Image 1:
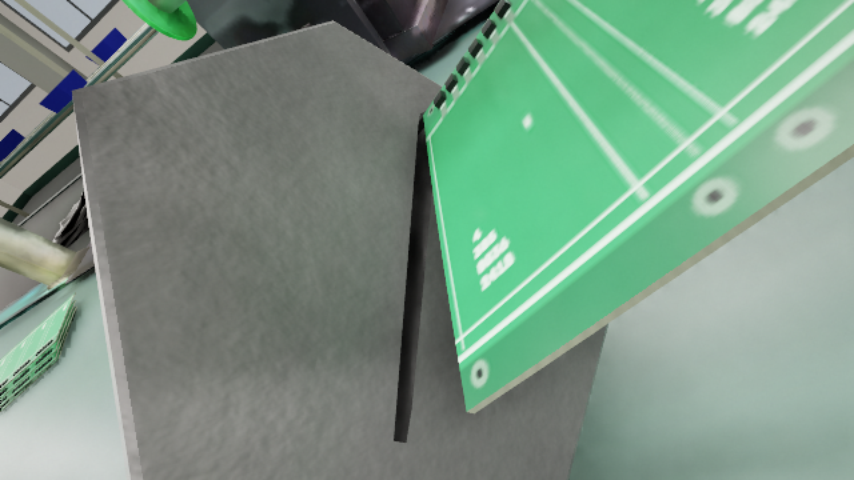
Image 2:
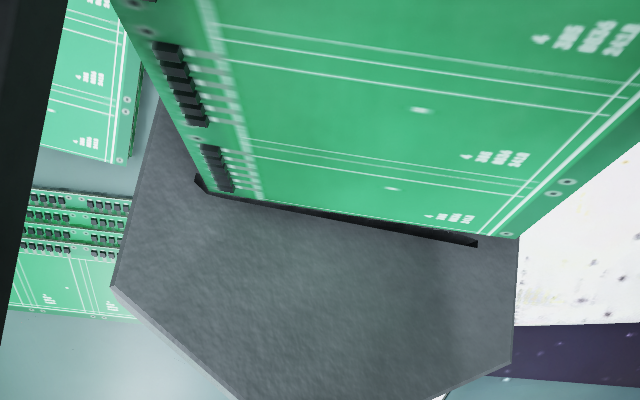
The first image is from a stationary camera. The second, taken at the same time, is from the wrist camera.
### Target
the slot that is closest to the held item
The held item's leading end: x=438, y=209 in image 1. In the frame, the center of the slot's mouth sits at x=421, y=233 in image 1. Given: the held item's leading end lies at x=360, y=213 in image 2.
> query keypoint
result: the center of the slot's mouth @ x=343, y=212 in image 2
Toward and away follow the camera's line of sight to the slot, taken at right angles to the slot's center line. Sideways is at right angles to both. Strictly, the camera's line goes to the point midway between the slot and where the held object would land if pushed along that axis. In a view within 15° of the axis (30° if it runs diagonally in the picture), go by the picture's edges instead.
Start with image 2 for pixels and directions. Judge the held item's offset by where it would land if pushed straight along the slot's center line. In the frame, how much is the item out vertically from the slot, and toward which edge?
3 mm, toward the bottom edge

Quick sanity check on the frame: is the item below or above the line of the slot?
Below

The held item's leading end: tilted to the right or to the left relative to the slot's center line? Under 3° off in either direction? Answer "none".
right

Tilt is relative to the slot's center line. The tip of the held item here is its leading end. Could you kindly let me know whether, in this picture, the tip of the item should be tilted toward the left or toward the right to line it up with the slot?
The tip should be tilted toward the left.

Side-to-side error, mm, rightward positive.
1 mm

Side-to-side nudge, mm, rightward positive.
-1 mm

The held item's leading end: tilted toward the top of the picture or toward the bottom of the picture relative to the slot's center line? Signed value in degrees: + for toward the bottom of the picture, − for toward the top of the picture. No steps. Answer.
3

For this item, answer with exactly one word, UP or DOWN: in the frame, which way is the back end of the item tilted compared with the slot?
UP
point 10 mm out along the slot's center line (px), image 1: x=446, y=211
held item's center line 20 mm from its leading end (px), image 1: x=505, y=129
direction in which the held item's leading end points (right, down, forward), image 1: [-0.55, 0.64, 0.54]
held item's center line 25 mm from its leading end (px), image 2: x=368, y=181
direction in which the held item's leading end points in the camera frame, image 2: [-0.01, 0.31, 0.95]
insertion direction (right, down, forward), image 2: [-0.26, 0.24, 0.93]
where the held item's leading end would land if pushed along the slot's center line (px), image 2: x=347, y=222
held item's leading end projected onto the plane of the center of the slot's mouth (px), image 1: x=409, y=235

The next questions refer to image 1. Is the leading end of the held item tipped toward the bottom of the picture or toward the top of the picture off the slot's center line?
down
